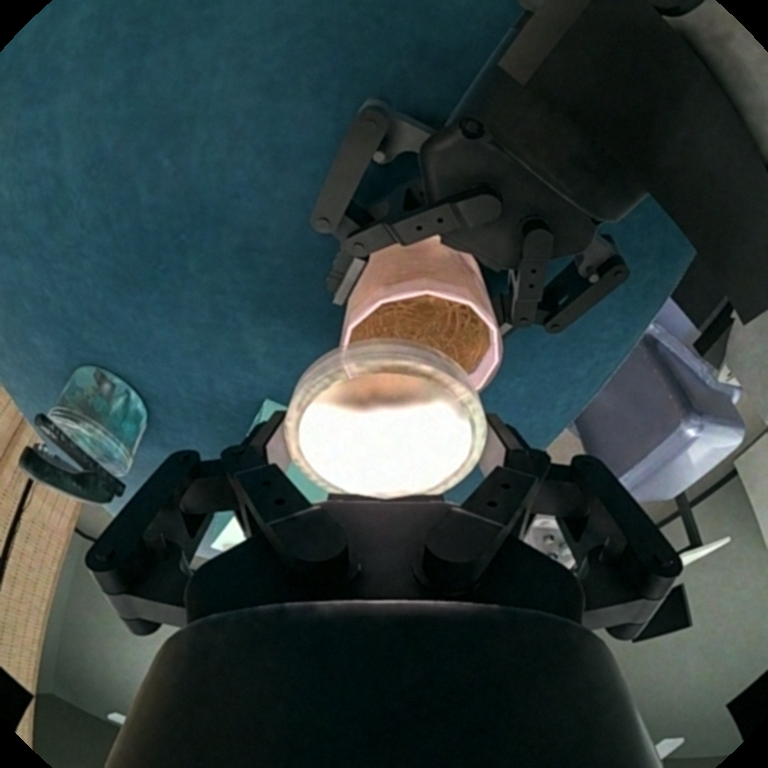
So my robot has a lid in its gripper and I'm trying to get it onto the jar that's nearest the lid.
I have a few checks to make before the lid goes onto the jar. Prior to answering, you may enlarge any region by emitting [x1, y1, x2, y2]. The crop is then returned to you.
[190, 230, 530, 570]
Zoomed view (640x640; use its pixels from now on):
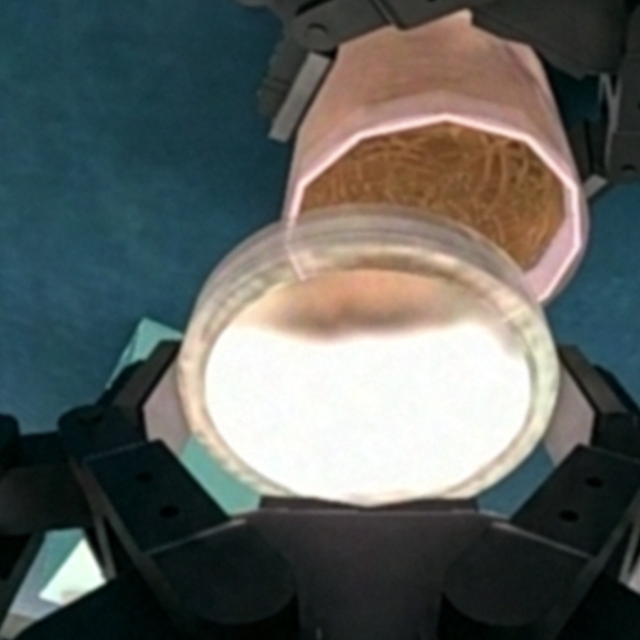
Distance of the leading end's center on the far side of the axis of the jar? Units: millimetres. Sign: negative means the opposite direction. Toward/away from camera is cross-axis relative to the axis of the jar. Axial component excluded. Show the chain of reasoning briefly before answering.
Leading end at [368, 363], jar at [430, 244]
Gap along the axis ≈ 29.2 mm
Pushed straight on, it lands at [368, 273]
Its miss has a component of 25.7 px further from the camera
Scale that way ≈ 2.8 px/mm
Offset = 25.7 / 2.8 = 9.2 mm
So: 9.2
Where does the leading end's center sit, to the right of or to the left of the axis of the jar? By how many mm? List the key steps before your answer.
Leading end at [368, 363], jar at [430, 244]
Gap along the axis ≈ 29.2 mm
Pushed straight on, it lands at [368, 273]
Its miss has a component of 64.0 px to the left
Scale that way ≈ 3.91 px/mm
Offset = 64.0 / 3.91 = 16.4 mm
So: Left, 16.4 mm
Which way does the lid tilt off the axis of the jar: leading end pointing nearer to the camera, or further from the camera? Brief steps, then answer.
Leading end at [368, 363]
10 mm back along its center line: [367, 393]
If it were straight, that would be at [368, 398]
The difference has a component of 5.0 px nearer to the camera
At about 2.52 px/mm, that's 5.0 / 2.52 = 2.0 mm
Its back end leans asin(2.0 / 10) = 12° that way, so its leading end points further from the camera
So: Further
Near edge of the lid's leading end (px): [353, 203]
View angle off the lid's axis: 42°
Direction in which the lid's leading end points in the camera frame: [0.01, -0.58, 0.81]
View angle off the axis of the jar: 43°
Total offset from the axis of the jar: 18.8 mm
